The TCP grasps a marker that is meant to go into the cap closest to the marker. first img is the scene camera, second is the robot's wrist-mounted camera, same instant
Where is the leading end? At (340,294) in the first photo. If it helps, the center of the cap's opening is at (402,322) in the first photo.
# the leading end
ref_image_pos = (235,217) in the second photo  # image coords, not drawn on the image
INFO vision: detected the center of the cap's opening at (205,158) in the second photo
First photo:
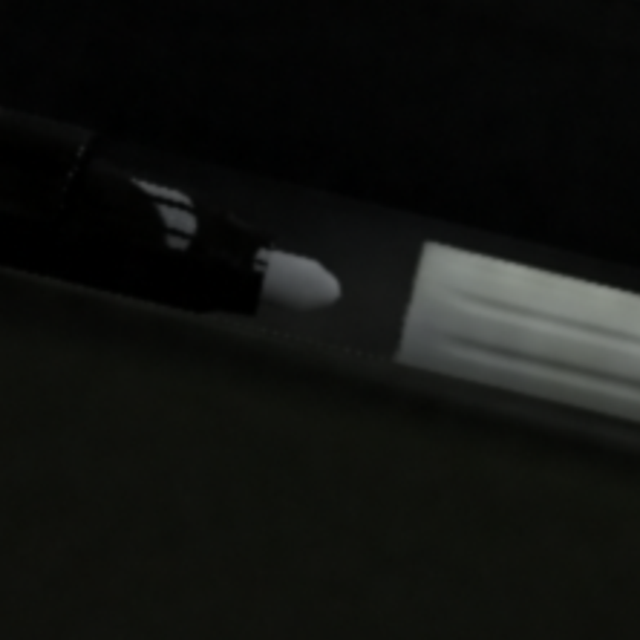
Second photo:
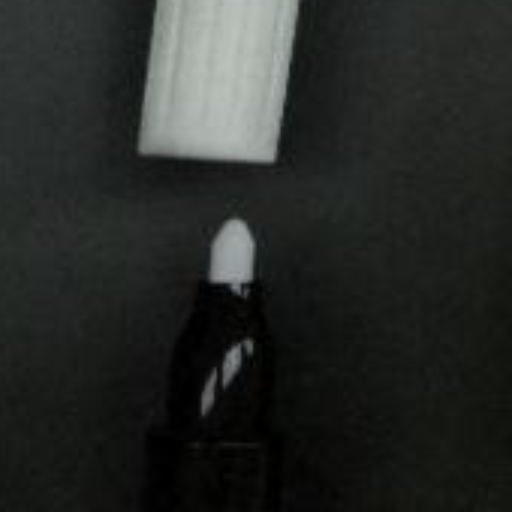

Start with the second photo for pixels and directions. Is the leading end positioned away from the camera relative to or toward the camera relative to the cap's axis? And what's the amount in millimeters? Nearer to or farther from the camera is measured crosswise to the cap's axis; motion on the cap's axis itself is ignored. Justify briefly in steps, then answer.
The second photo: leading end at (235,217), cap at (205,158)
The first photo: leading end at (340,294), cap at (402,322)
Let g be the gap along the axis, d the offset away from the second photo's camera, and s the offset to the right in the second photo
s ≈ 3.8 mm
In the second photo it looks 5.2 mm out along the axis: 1.0 g - 0.02 d = 5.2
In the first photo it looks -0.9 mm across the axis (down is positive): 0.96 d + 0.27 s = -0.9
Solving: g = 5.2 mm, d = -2.0 mm
So: toward, 2.0 mm
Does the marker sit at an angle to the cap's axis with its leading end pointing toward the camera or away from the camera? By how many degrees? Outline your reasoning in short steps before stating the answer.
Leading end at (235,217)
20 mm back along its center line: (218,419)
If it were straight, that would be at (205,417)
The difference has a component of 0.9 px toward the camera
At about 1.71 px/mm, that's 0.9 / 1.71 = 0.5 mm
Its tail end leans asin(0.5 / 20) = 1° that way, so its leading end points away from the camera
So: away, 1 deg
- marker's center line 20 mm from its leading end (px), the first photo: (90,231)
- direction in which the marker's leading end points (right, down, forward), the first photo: [0.97, 0.25, 0.04]
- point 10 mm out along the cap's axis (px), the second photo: (190,262)
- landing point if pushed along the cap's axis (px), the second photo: (243,161)
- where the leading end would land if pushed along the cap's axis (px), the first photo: (405,310)
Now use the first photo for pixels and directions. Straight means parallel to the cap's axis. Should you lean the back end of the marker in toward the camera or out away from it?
away
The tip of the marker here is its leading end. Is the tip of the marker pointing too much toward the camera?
No
